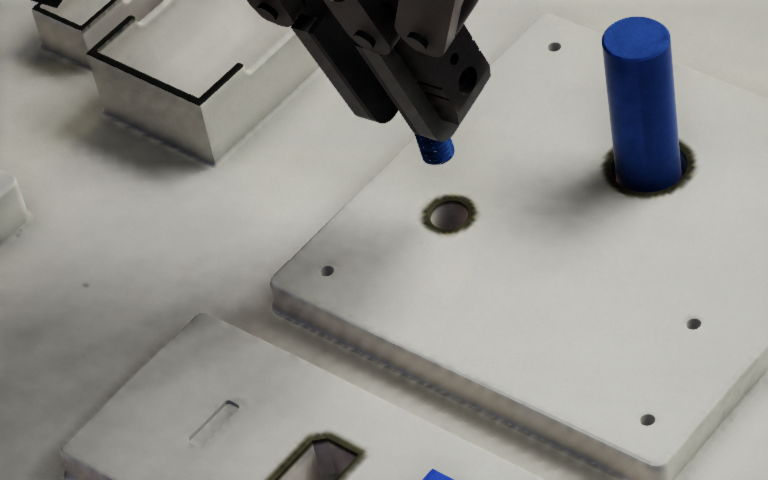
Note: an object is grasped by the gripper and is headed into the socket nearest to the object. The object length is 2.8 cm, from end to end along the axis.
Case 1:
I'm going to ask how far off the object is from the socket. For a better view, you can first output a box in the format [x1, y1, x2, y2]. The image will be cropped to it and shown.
[370, 120, 510, 260]
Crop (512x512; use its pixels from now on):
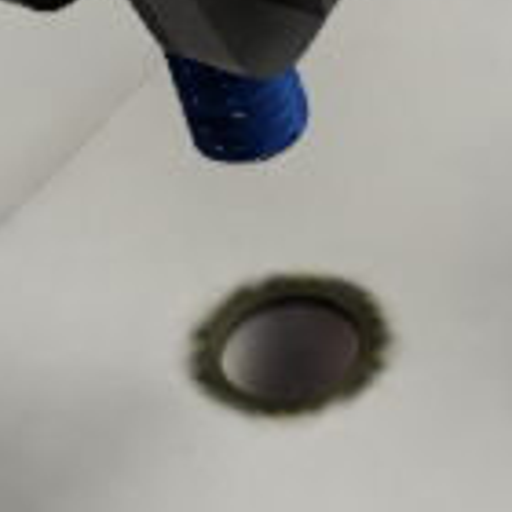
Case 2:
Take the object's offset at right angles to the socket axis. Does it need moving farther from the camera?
No.
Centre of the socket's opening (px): (288, 345)
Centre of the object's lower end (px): (252, 127)
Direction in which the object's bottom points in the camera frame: [0.23, 0.69, 0.68]
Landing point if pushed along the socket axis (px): (285, 327)
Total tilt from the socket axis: 6 deg
